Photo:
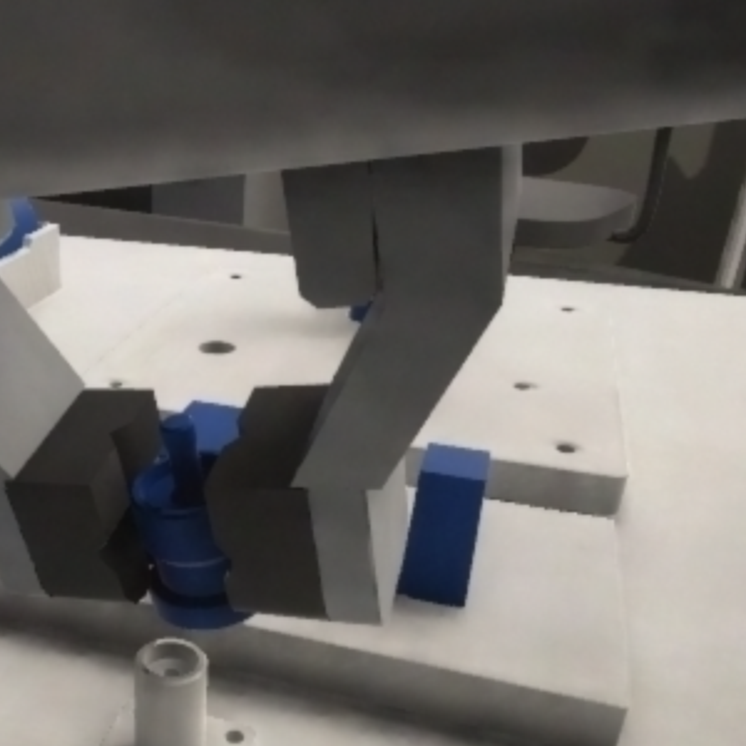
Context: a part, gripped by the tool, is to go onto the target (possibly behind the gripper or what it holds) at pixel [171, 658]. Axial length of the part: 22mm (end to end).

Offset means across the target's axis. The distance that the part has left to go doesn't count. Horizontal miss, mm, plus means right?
4.6 mm

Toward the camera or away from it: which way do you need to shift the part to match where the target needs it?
Toward

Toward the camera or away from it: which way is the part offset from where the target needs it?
Away

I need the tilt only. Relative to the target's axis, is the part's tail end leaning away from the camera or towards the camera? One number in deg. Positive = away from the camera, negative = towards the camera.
-5

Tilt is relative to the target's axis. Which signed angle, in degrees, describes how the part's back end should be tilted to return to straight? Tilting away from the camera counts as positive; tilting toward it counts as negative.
+5°
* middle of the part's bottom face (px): (213, 591)
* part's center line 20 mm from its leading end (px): (179, 435)
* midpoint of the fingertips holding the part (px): (210, 579)
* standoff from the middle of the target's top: 8.5 mm
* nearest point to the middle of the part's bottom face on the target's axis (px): (171, 596)
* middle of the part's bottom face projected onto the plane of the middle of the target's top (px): (211, 653)
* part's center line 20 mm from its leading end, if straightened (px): (219, 424)
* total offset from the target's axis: 4.7 mm
